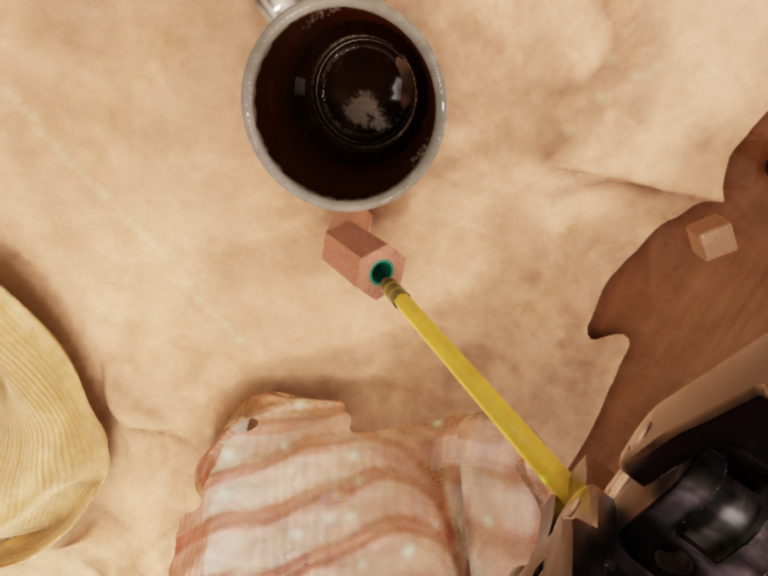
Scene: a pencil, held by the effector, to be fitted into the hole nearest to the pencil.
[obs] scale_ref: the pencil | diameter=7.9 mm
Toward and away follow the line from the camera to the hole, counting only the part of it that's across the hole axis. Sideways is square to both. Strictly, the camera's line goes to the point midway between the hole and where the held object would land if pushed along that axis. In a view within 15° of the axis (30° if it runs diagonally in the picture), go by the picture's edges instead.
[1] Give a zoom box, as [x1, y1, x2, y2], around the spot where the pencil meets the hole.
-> [320, 230, 420, 330]
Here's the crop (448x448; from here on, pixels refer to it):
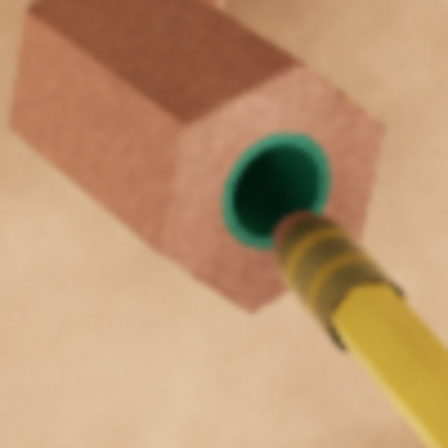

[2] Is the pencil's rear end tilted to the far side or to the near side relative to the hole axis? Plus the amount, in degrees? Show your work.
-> If it were straight, the pencil would be seen about 39° from end-on
It's seen about 34° from end-on
Its rear end leans 39 - 34 = 5° to the near side, so its leading end points to the far side
Final answer: Near side, 5°

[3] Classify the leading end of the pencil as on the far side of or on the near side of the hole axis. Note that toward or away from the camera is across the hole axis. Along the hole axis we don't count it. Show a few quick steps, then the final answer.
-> Leading end at (297, 235), hole at (276, 191)
Gap along the axis ≈ 9.8 mm
Pushed straight in, it lands at (248, 199)
Its miss has a component of 17.7 px to the near side
Scale that way ≈ 7.81 px/mm
Offset = 17.7 / 7.81 = 2.3 mm
Final answer: Near side

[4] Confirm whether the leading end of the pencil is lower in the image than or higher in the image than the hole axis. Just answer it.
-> Lower

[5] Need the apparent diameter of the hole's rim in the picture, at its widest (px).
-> 101 px

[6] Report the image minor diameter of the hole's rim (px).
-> 80 px

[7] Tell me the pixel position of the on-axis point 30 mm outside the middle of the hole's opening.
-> (438, 309)

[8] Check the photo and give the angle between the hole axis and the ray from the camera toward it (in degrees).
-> 38°
